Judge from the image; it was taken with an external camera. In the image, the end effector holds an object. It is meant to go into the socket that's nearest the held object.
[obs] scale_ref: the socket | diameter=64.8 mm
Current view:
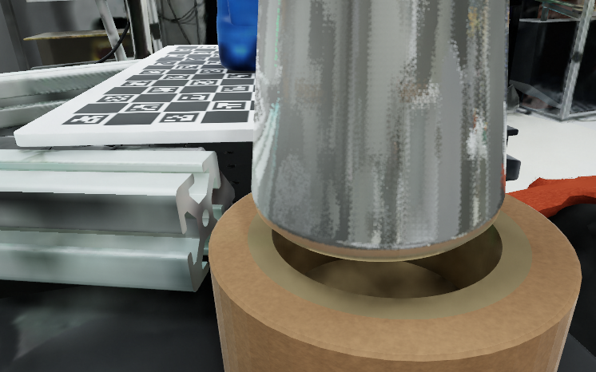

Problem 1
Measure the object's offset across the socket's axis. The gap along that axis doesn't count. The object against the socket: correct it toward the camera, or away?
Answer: away

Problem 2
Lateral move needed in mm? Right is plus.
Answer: 3.1 mm

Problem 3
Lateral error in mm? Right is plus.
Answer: -3.1 mm

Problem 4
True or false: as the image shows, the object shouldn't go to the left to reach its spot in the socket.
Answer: True
